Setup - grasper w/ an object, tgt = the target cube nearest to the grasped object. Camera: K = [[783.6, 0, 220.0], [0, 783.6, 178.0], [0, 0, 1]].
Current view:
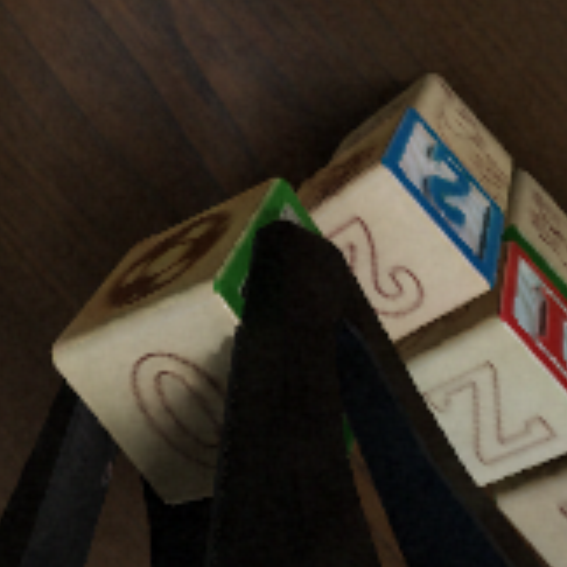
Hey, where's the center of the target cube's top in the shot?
(370, 268)
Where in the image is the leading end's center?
(256, 282)
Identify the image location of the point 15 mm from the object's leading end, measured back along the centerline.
(226, 340)
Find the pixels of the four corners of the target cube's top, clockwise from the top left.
(259, 248), (382, 161), (494, 290), (360, 361)
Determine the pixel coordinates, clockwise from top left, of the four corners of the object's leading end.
(137, 242), (281, 171), (385, 325), (236, 375)
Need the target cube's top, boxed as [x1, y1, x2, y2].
[259, 161, 494, 361]
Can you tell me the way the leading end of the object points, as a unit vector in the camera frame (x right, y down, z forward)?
[0.34, -0.45, 0.83]
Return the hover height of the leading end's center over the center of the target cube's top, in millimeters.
18.7
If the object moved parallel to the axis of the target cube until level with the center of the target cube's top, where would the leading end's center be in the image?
(291, 229)
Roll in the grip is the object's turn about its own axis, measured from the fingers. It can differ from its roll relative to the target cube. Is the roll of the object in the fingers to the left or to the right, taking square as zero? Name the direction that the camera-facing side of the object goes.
right
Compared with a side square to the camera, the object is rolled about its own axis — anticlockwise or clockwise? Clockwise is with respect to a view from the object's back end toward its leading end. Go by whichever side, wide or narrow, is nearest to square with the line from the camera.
clockwise
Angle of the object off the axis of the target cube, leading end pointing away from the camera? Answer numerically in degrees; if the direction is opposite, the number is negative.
-2
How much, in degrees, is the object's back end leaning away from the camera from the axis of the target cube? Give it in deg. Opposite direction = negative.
2
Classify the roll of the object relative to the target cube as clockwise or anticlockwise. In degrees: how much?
10° clockwise
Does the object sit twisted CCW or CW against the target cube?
It sits twisted 10° CW.
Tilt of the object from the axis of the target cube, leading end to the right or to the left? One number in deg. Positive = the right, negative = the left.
-3
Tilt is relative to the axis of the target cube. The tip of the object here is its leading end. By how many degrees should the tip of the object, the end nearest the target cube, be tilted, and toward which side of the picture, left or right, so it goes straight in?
3° to the right
